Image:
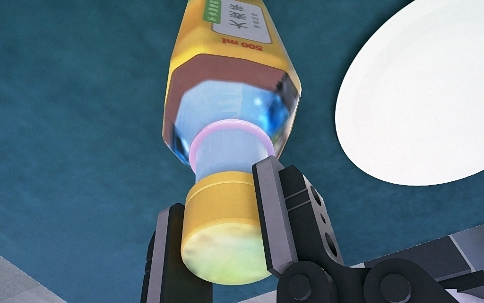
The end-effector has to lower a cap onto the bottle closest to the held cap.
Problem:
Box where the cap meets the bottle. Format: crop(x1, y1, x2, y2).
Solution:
crop(170, 130, 330, 290)
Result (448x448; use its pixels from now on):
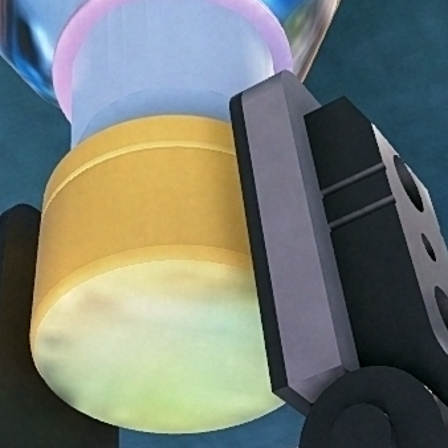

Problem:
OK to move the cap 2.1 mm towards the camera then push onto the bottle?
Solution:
No. Swing the cap's rear end 2° towards the camera, pivoting on its leading end. Then make that move, and push it straight on.

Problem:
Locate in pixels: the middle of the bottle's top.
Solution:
[177, 170]

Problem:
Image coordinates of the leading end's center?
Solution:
[175, 211]

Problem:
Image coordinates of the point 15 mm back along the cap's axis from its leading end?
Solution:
[175, 311]

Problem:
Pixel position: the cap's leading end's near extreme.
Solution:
[172, 112]

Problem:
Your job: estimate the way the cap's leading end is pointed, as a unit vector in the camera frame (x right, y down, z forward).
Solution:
[-0.02, -0.62, 0.79]

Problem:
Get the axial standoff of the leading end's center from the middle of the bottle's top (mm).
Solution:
5.0

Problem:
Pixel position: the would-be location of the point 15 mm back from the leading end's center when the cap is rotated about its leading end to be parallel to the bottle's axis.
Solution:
[177, 307]

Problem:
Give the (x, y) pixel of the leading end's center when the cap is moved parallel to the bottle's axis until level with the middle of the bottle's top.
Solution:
[174, 183]
